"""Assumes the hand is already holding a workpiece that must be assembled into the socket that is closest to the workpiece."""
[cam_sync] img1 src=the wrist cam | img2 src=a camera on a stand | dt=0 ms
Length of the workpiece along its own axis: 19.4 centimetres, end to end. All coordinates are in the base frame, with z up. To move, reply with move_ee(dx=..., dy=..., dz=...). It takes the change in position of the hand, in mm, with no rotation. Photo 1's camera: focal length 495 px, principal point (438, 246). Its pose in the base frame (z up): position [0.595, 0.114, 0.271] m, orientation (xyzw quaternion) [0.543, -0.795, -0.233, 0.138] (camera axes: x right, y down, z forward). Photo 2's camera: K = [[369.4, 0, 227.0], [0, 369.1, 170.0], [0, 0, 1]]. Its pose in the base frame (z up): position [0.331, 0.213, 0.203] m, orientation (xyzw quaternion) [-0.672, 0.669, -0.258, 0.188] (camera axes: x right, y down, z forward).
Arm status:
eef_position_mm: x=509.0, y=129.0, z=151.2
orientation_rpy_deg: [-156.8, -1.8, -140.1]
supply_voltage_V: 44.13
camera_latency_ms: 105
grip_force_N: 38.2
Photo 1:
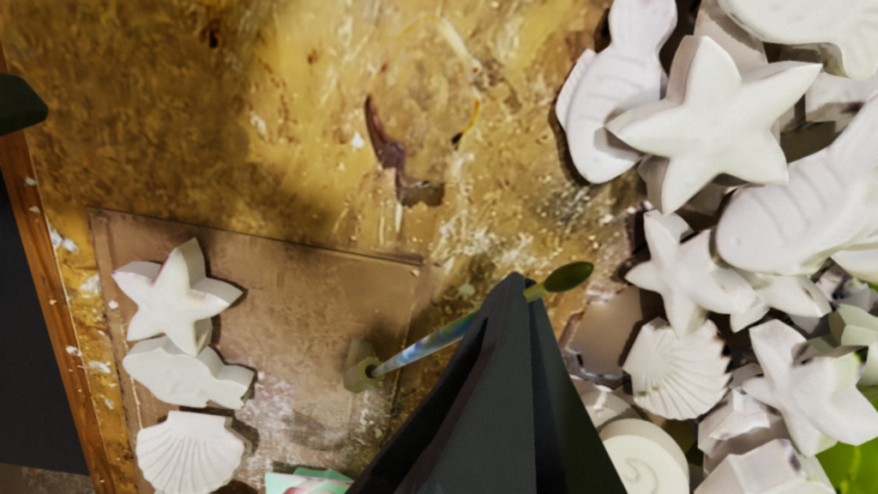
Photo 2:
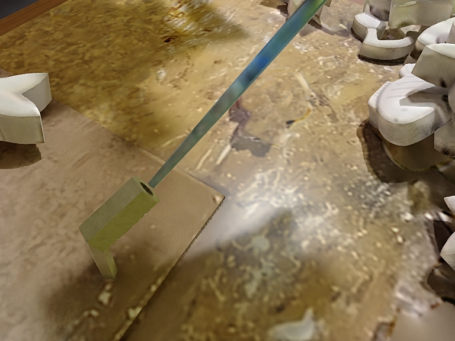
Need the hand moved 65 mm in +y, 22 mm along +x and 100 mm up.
move_ee(dx=22.0, dy=65.0, dz=100.0)
